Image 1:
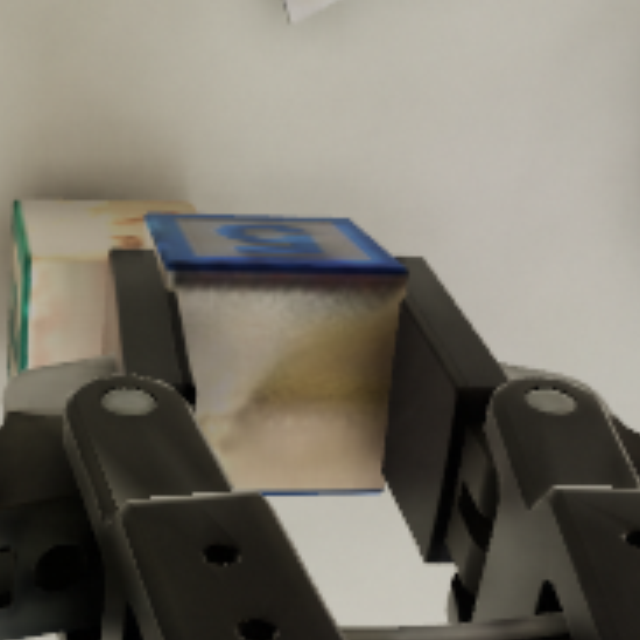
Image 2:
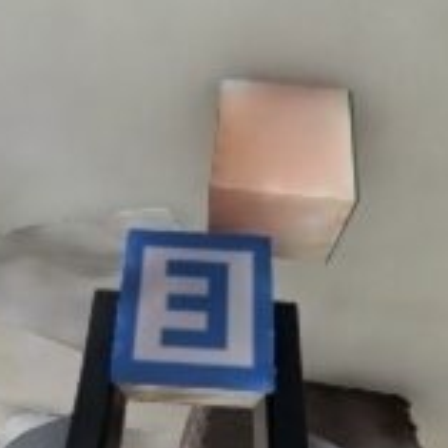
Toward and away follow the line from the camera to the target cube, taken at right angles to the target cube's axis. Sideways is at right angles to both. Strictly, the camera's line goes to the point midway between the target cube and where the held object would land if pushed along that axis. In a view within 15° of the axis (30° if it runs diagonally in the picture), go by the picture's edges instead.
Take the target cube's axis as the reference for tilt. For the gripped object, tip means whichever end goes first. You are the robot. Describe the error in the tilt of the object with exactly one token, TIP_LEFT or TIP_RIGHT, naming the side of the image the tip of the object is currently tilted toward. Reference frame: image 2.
TIP_LEFT
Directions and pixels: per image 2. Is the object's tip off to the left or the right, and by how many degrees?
The left, 3.4°
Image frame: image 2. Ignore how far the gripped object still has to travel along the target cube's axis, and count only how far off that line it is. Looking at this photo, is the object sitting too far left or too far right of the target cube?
It's sitting too far left.
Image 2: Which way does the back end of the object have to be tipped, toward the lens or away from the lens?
Toward the lens
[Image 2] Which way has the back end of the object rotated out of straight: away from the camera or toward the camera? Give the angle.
Away from the camera, 5.6°
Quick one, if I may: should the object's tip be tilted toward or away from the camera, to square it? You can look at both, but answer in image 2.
Away
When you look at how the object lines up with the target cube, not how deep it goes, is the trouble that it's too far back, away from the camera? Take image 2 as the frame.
Yes
